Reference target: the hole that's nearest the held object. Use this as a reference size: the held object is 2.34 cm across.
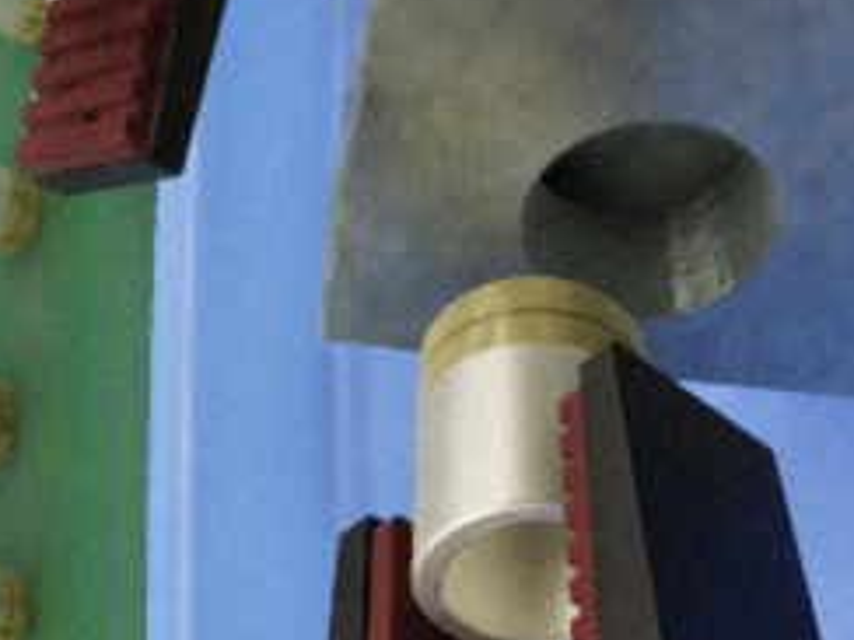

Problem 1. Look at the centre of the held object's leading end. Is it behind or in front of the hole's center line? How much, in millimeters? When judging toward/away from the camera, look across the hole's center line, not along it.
behind, 5.4 mm

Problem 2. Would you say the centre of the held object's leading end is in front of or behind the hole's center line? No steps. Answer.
behind
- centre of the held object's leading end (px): (532, 359)
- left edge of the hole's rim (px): (520, 236)
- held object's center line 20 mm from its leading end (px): (537, 504)
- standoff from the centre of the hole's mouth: 13.3 mm
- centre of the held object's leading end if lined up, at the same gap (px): (662, 309)
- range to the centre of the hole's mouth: 18.7 cm
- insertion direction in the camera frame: [-0.04, -0.58, 0.82]
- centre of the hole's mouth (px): (650, 224)
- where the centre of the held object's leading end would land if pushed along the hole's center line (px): (528, 272)

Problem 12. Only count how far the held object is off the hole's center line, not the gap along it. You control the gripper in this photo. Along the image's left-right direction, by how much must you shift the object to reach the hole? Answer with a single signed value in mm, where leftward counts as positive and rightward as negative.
-13.6 mm

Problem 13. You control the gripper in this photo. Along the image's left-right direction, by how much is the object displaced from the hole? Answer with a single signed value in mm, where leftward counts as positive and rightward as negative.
+13.6 mm
